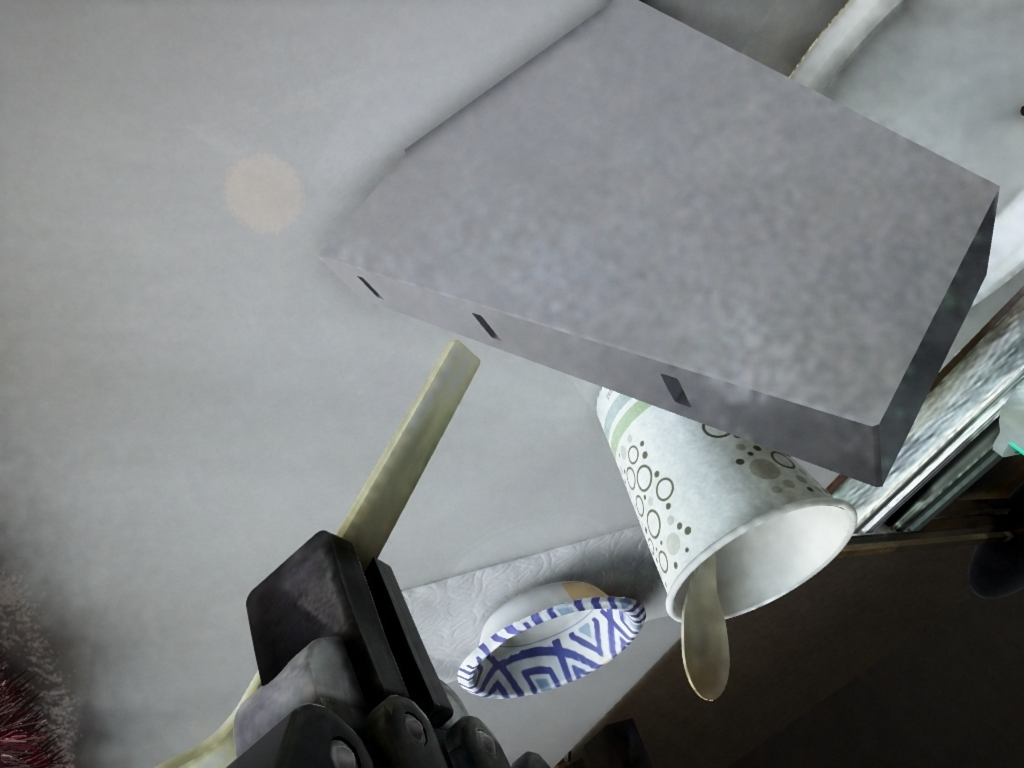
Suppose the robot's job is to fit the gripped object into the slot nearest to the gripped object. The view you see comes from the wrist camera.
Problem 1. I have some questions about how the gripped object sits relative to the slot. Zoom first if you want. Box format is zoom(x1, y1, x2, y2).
zoom(330, 210, 590, 470)
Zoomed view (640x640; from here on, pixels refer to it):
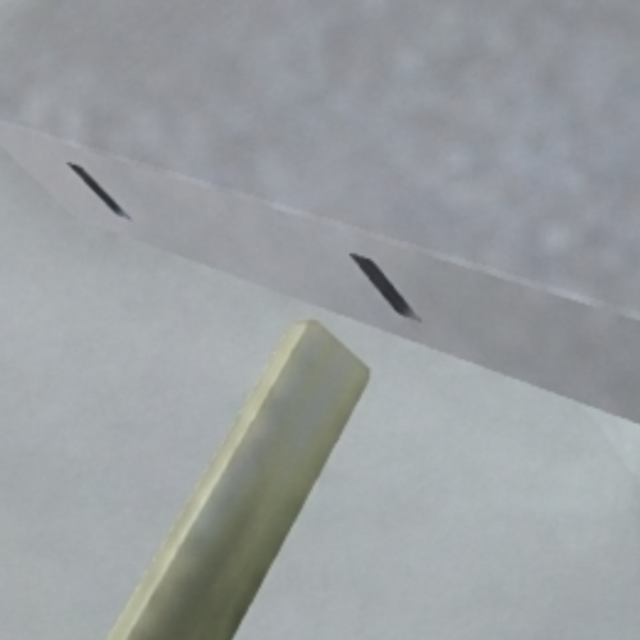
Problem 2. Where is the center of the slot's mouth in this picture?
[385, 287]
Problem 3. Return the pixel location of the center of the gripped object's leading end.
[334, 345]
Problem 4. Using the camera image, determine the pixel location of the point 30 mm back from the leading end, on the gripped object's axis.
[183, 614]
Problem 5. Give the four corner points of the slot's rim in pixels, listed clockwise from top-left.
[346, 251], [372, 259], [422, 322], [397, 313]
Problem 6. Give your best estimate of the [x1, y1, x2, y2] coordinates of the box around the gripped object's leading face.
[292, 315, 375, 373]
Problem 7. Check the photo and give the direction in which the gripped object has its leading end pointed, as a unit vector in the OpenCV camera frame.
[0.43, -0.83, 0.36]
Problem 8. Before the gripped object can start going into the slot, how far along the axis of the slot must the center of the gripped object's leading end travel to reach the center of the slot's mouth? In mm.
9.8 mm
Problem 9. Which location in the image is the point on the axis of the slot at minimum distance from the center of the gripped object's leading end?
[330, 361]
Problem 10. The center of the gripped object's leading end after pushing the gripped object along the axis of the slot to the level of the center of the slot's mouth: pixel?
[391, 268]
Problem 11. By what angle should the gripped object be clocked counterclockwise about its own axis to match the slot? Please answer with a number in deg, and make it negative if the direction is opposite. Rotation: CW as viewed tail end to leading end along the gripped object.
-11
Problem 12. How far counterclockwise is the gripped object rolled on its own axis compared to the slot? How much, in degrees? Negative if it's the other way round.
11
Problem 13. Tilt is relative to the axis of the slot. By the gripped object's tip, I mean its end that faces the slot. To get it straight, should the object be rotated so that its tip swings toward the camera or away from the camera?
Toward the camera
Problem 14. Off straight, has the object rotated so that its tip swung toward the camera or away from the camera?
Away from the camera
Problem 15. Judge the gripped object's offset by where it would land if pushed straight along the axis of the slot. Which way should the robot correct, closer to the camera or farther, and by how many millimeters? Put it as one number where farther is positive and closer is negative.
+6.6 mm
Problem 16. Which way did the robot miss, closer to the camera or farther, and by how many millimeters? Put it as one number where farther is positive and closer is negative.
-6.6 mm
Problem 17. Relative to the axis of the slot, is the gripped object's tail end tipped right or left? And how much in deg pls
right, 7°
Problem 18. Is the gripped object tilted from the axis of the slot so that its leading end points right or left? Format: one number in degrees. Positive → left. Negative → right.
7
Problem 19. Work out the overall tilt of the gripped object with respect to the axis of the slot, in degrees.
10°
